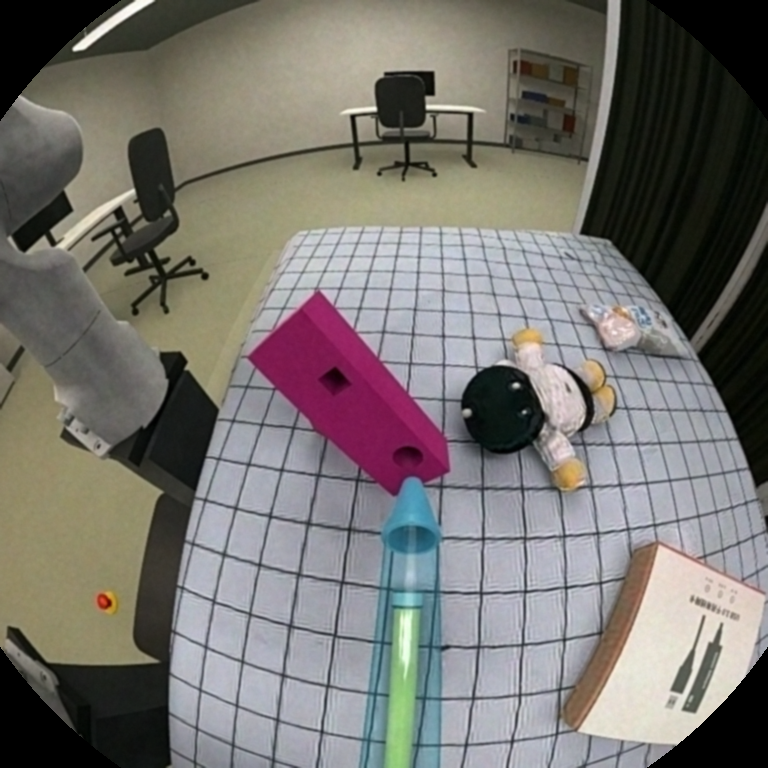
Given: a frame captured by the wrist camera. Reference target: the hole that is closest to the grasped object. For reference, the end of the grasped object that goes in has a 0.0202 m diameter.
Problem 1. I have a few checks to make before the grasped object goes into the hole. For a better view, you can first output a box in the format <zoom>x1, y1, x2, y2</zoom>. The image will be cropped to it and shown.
<zoom>330, 420, 480, 570</zoom>
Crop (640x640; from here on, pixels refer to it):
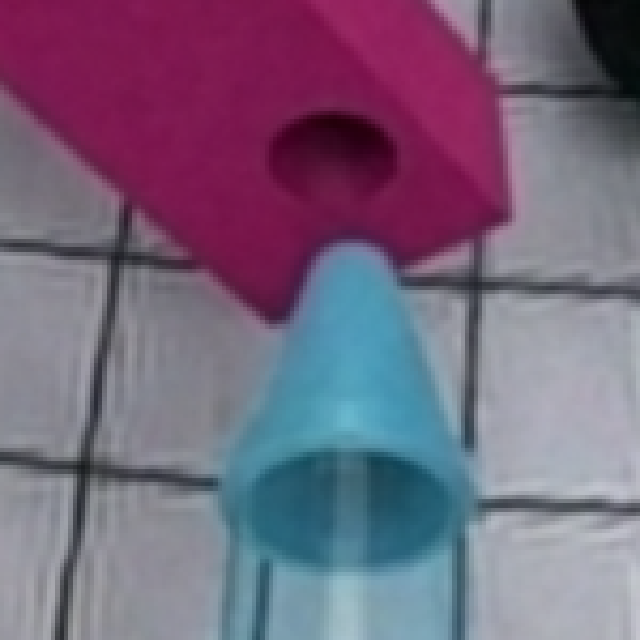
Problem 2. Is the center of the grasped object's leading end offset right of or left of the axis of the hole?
Right
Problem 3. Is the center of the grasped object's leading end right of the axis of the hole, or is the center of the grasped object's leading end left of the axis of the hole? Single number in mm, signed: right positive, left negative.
3.4
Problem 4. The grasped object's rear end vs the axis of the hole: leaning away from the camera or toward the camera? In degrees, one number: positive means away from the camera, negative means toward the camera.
-5
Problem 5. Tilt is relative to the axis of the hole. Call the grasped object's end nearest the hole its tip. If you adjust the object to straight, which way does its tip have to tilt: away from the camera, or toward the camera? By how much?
Toward the camera, 5 degrees
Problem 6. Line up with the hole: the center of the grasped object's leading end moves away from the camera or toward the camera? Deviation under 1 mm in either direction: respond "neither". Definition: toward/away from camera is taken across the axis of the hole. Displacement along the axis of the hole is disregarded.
Toward
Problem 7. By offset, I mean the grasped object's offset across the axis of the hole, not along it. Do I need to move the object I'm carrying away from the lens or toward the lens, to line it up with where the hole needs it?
I need to move it toward the lens.
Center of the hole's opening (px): (332, 160)
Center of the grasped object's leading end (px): (352, 266)
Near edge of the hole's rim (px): (333, 112)
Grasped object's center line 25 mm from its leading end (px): (350, 390)
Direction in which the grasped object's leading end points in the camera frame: [0.08, -0.44, 0.89]
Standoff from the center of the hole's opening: 19.4 mm
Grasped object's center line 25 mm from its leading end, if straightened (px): (349, 399)
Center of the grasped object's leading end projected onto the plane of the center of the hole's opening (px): (353, 175)
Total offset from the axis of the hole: 4.9 mm
